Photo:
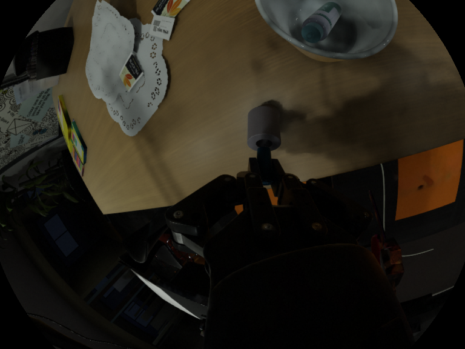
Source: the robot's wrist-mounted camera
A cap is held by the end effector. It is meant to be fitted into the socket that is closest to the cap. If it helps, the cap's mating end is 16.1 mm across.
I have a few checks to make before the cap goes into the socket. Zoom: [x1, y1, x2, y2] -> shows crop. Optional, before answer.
[210, 120, 310, 220]
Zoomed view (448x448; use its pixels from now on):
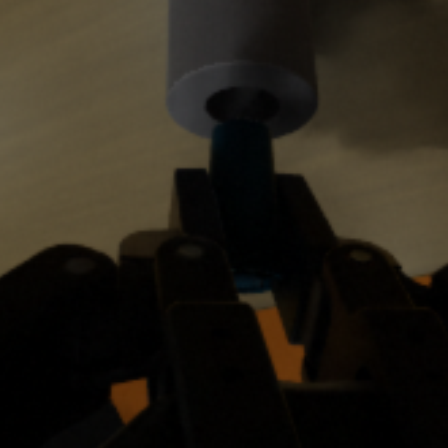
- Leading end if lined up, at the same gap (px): [242, 128]
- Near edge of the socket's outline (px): [241, 86]
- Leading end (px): [241, 132]
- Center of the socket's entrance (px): [242, 106]
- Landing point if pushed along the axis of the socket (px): [240, 111]

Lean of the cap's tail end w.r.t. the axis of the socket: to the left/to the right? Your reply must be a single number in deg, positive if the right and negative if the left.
0

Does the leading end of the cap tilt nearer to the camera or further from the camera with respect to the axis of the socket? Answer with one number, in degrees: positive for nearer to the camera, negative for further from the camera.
1
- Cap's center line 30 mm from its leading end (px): [241, 258]

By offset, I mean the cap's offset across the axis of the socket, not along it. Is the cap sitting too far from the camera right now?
Yes

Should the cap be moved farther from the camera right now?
No
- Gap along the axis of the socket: 5.7 mm
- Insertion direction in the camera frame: [0.06, -0.93, 0.36]
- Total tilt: 1°
